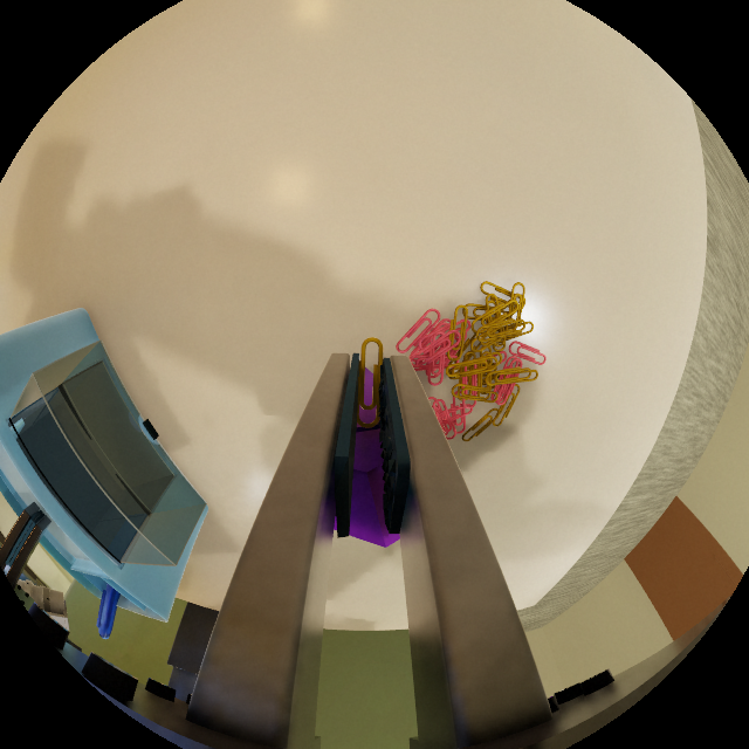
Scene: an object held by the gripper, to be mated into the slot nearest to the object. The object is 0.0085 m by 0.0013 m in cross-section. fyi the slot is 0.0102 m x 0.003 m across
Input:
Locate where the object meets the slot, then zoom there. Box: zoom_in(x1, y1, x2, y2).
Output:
zoom_in(280, 340, 420, 480)
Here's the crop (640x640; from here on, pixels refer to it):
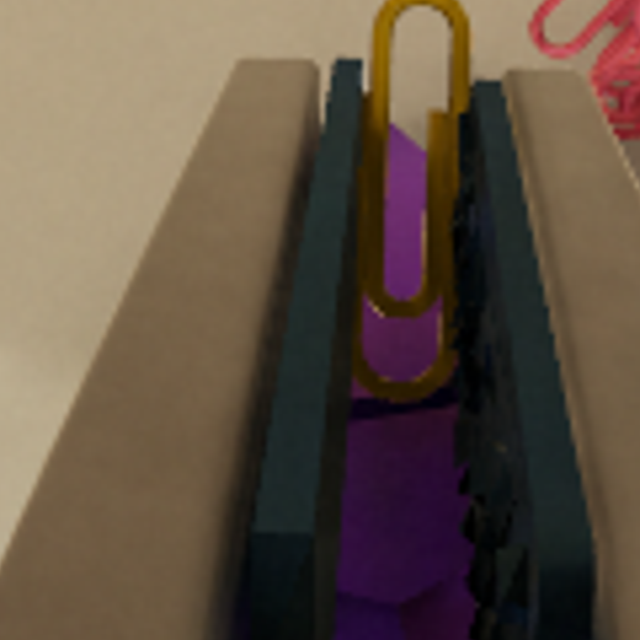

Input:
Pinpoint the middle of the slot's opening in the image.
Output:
[391, 404]

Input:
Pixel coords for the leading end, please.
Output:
[398, 402]

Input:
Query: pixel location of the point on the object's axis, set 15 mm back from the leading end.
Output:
[405, 191]

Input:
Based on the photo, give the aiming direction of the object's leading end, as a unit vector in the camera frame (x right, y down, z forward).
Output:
[-0.04, 1.00, 0.03]

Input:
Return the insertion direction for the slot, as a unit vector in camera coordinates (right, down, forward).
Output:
[0.16, 0.91, 0.37]

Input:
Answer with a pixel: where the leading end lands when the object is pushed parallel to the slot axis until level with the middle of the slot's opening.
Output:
[401, 417]

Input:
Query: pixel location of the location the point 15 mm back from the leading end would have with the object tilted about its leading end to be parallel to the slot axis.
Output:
[358, 213]

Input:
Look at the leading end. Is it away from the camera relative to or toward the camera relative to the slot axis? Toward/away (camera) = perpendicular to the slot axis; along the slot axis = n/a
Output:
toward

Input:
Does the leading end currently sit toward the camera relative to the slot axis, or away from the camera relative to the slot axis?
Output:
toward

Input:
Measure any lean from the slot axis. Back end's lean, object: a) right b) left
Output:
a

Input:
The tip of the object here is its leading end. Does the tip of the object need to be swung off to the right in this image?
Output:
Yes.

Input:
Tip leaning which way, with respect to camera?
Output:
Toward the camera.

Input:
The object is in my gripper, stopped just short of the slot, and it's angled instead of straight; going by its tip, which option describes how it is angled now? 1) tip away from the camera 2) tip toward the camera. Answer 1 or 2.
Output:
2

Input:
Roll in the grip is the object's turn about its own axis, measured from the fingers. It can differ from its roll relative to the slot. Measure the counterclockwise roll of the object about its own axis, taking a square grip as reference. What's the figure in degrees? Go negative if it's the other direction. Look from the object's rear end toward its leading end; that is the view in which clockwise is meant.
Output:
-1

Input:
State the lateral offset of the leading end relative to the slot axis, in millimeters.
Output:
2.0 mm
